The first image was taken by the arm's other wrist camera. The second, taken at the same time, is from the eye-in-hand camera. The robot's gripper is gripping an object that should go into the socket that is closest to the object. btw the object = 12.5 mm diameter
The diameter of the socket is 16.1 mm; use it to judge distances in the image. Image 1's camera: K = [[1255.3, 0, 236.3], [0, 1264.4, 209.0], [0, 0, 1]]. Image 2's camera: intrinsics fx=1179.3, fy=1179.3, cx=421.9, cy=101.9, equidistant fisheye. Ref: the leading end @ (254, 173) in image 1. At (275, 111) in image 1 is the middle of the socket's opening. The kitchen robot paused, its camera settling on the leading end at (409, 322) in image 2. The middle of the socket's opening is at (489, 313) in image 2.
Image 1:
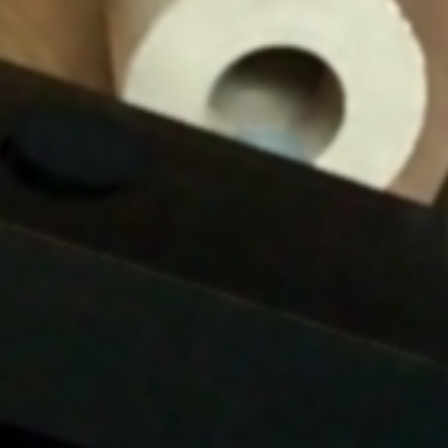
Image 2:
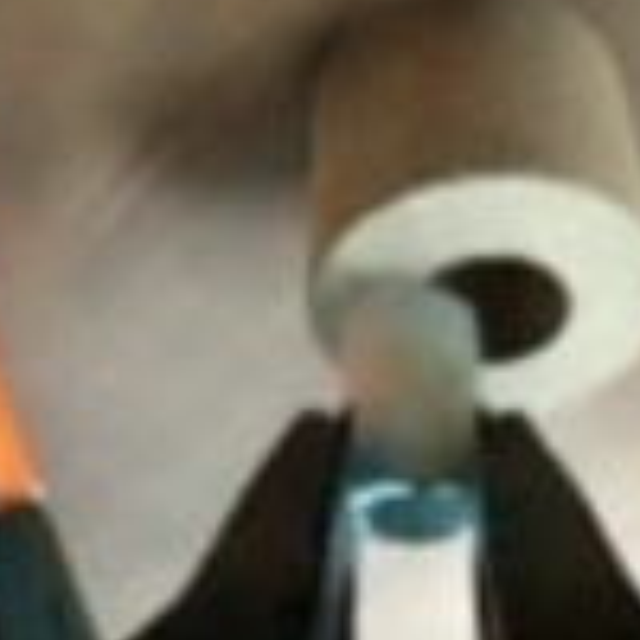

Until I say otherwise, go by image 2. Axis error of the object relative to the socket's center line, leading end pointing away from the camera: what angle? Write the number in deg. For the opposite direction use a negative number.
-6
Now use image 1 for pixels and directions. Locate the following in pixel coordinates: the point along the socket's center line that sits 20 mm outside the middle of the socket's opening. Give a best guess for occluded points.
(308, 201)
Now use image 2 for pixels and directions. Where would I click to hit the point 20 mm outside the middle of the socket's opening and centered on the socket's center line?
(506, 488)
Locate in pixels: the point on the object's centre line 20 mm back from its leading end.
(415, 512)
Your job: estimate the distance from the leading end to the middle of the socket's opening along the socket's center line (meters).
0.0009 m
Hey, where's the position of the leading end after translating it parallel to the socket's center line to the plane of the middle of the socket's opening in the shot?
(409, 315)
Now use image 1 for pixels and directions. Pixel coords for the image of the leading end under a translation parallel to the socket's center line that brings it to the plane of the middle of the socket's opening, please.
(253, 169)
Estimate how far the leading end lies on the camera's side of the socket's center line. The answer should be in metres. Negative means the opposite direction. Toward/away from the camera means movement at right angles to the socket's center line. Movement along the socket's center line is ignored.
-0.0062
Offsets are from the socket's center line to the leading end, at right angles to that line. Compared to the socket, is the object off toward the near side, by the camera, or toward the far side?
Toward the far side, 6.2 mm.
